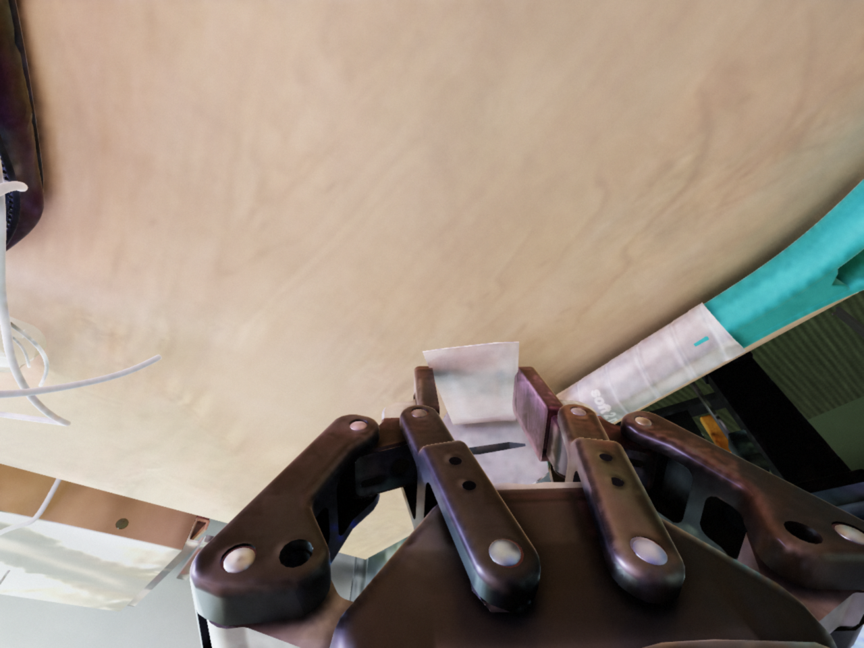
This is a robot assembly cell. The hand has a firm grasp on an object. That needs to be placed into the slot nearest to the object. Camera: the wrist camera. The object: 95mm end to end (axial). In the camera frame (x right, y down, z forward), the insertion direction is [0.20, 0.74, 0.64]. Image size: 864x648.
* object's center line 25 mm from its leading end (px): [481, 408]

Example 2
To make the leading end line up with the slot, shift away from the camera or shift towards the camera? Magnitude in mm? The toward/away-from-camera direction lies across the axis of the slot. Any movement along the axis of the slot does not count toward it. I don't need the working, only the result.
16.4 mm towards
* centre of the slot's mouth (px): [488, 448]

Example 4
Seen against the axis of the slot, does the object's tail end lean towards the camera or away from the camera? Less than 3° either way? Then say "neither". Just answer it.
towards

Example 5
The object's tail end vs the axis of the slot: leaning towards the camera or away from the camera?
towards
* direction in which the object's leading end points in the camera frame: [0.17, 0.50, 0.85]
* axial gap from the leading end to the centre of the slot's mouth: 1.2 mm
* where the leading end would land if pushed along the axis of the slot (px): [484, 423]
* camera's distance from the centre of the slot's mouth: 22.9 cm
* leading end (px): [484, 422]
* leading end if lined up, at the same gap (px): [488, 447]
